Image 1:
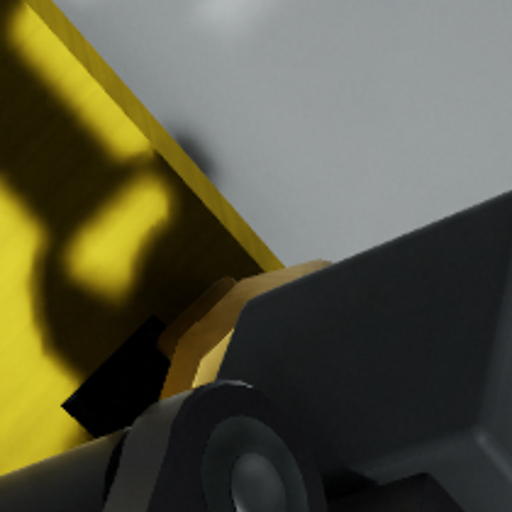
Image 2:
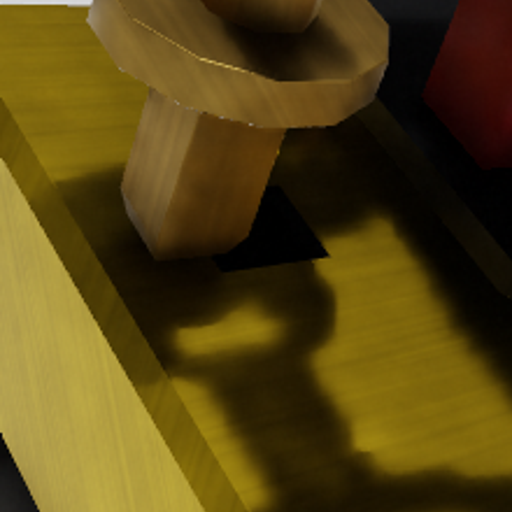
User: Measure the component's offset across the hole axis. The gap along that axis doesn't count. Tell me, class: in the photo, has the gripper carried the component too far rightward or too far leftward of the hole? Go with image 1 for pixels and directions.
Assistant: It has carried it too far rightward.
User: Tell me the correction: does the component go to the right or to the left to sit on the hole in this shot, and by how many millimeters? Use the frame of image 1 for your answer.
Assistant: To the left, 5.9 millimeters
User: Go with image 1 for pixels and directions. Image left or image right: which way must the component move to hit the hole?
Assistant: Image left
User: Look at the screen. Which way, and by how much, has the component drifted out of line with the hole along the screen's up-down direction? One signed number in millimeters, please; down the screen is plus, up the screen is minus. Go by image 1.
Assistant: -6.0 mm
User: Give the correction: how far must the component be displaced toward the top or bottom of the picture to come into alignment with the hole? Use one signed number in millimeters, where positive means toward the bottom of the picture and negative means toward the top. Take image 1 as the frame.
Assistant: +6.0 mm
